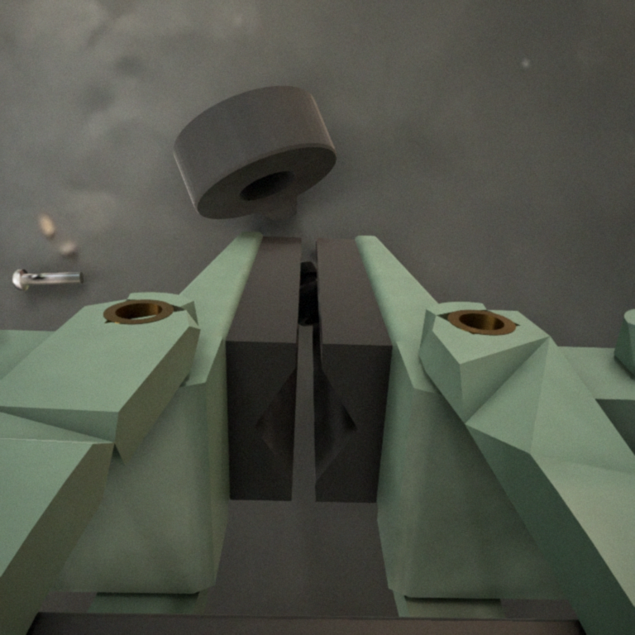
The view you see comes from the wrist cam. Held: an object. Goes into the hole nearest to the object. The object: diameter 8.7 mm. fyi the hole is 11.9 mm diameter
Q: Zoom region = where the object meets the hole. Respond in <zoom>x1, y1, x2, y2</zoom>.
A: <zoom>140, 80, 400, 340</zoom>
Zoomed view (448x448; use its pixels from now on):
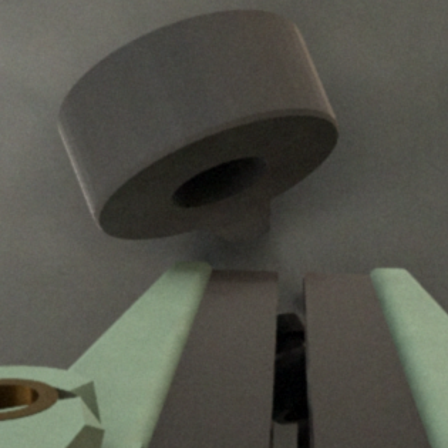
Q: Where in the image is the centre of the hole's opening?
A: (220, 183)
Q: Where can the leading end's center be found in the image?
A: (276, 320)
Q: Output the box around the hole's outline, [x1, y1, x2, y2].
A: [171, 156, 269, 207]
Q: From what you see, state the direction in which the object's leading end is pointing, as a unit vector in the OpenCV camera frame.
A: [-0.31, -0.91, 0.28]
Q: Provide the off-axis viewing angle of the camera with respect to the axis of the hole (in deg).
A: 72 deg
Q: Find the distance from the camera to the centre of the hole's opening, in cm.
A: 10.5 cm
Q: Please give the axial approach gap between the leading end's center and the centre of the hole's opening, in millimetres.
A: 17 mm
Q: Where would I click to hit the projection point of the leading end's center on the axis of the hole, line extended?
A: (274, 318)
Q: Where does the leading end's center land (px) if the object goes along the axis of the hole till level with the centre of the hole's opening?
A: (223, 187)
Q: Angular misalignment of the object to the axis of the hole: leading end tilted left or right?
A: right
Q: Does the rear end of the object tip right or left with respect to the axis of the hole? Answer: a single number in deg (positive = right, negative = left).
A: -3
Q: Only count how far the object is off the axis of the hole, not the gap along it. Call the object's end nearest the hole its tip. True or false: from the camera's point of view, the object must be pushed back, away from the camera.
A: False
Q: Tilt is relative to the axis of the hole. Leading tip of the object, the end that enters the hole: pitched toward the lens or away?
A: Away
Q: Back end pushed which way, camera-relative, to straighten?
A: Away from the camera.
